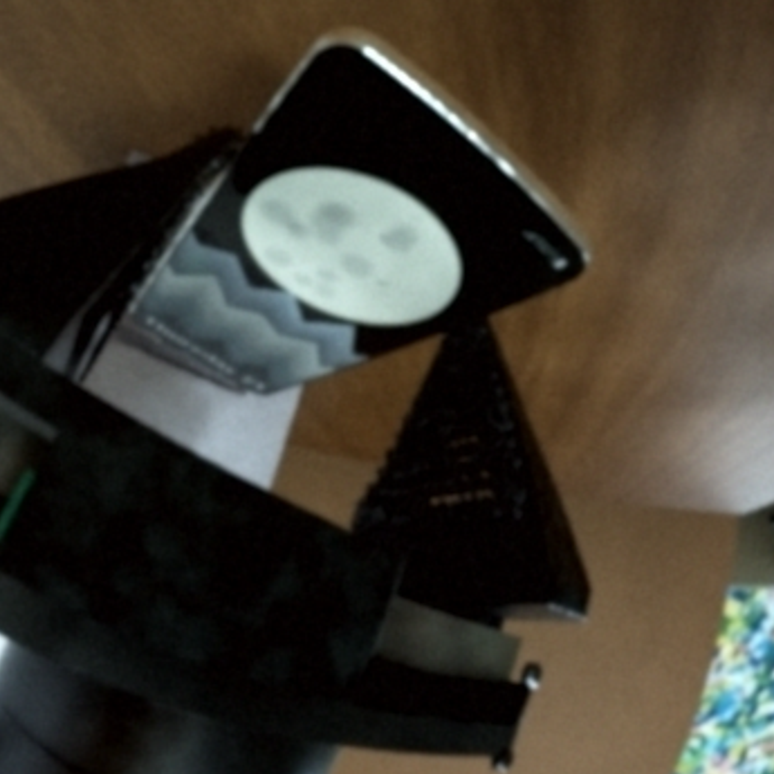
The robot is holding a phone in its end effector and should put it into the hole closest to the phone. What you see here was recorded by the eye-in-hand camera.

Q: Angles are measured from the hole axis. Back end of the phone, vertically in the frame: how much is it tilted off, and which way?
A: 2°, up
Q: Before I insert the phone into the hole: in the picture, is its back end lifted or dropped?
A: Lifted
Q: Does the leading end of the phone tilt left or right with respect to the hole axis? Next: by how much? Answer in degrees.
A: left, 2°
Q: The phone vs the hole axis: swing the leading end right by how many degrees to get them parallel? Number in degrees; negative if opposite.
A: 2
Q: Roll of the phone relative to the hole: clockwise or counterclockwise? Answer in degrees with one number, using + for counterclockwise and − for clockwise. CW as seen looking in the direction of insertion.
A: -6
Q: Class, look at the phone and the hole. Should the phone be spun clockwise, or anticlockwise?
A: anticlockwise
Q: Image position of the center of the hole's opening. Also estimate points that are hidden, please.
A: (184, 361)
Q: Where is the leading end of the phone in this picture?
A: (198, 352)
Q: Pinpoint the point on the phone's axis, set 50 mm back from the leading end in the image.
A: (243, 322)
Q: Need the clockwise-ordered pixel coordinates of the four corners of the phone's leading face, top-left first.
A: (139, 308), (261, 381), (255, 395), (131, 321)
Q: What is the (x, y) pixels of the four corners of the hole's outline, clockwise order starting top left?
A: (121, 322), (250, 381), (244, 397), (114, 338)
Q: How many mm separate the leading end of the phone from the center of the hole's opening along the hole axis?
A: Hard to tell from this far: roughly 15 to 42 mm. A closer look would settle it.
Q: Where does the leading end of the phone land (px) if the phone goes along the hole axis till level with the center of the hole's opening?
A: (180, 364)
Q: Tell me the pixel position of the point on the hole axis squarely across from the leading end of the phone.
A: (202, 349)
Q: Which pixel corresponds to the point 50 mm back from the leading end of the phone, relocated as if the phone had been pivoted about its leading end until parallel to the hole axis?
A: (239, 326)
